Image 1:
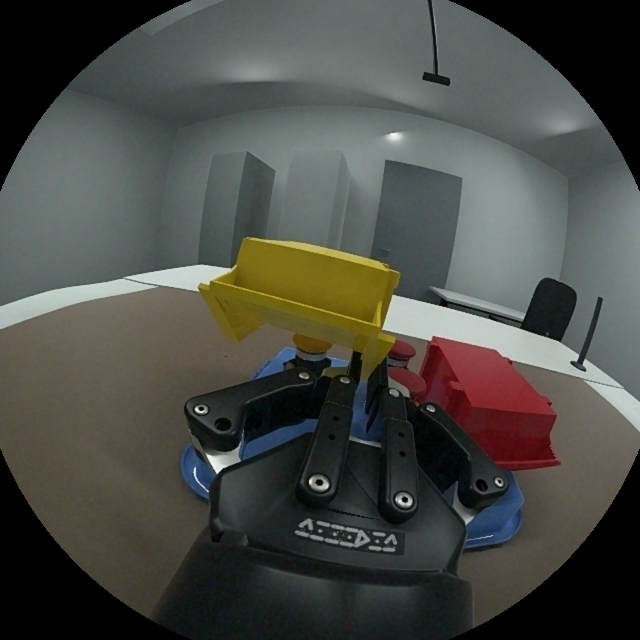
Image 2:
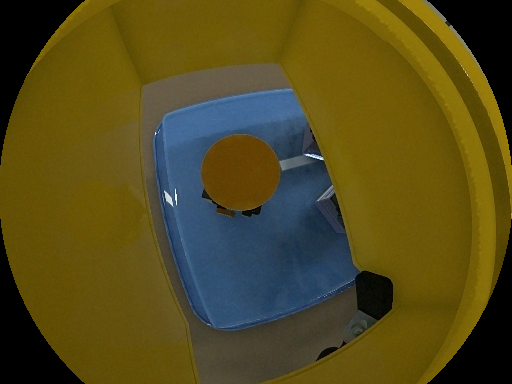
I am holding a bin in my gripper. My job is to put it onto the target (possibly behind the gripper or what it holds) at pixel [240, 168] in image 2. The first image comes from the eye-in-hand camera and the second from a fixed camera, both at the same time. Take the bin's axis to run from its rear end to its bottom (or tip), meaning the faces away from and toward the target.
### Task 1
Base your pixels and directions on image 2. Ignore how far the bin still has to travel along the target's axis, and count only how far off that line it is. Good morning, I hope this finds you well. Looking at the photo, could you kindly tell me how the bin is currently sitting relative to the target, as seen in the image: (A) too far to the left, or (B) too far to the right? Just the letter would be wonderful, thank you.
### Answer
A
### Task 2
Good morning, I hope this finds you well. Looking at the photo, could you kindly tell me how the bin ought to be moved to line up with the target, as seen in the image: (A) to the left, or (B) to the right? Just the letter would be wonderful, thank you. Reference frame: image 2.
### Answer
B
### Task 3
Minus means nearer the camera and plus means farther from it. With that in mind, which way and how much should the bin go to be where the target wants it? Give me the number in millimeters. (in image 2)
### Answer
-5.5 mm
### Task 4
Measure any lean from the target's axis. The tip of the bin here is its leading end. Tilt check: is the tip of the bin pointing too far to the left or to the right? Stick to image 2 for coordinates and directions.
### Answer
left
